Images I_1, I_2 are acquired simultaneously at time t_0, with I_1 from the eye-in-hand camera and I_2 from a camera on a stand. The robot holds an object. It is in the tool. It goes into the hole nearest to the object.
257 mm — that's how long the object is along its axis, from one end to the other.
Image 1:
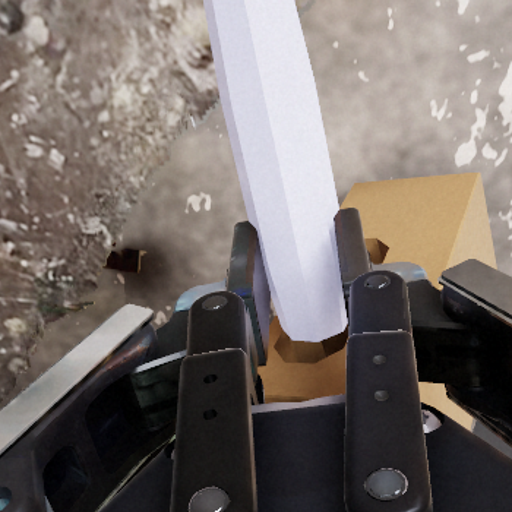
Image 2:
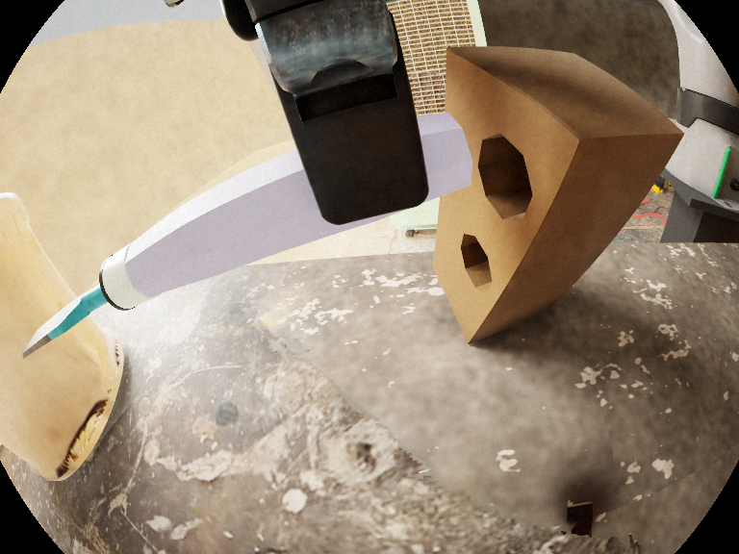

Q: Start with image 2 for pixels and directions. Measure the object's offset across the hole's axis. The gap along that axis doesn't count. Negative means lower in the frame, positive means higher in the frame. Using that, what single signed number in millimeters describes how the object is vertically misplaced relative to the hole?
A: +10 mm

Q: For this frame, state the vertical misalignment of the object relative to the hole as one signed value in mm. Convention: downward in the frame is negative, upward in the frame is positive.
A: +10 mm

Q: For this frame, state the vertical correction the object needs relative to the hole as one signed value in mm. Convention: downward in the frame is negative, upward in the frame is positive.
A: -10 mm

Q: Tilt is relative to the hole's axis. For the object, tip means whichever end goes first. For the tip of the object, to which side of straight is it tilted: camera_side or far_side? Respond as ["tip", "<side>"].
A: ["tip", "camera_side"]

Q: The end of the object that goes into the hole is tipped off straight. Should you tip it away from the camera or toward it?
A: away

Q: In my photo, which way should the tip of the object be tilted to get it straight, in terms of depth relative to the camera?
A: Away from the camera
